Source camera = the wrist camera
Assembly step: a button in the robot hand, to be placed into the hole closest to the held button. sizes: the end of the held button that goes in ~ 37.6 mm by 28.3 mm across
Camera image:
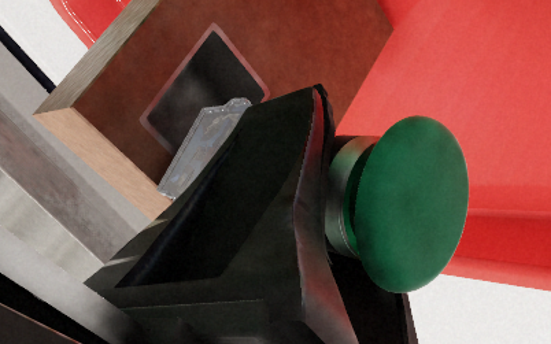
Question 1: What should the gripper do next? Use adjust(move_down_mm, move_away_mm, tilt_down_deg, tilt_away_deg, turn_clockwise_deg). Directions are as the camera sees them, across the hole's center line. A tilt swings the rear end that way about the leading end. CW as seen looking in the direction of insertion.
adjust(-21.1, 2.9, -4, -1, 8)
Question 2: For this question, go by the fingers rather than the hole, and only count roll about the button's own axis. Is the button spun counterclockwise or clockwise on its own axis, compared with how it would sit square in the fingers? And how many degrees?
6 deg counterclockwise
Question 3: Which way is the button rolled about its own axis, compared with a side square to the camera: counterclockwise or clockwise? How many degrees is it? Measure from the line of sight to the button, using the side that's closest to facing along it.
24 deg clockwise
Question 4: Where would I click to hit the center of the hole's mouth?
[210, 105]
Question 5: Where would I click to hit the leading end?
[209, 172]
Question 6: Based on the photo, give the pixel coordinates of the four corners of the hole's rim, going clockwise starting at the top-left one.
[213, 28], [266, 93], [207, 182], [144, 118]
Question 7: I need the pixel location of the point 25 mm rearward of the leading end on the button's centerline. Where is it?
[264, 180]
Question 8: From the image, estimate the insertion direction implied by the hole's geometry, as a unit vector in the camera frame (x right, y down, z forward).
[-0.59, -0.02, 0.81]
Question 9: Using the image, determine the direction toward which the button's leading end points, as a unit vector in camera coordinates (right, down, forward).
[-0.60, -0.10, 0.79]
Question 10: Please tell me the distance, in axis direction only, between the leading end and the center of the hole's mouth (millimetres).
1.6
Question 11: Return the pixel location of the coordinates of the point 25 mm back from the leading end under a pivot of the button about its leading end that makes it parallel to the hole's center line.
[263, 173]
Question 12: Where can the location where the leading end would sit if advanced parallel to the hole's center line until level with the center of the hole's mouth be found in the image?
[206, 171]
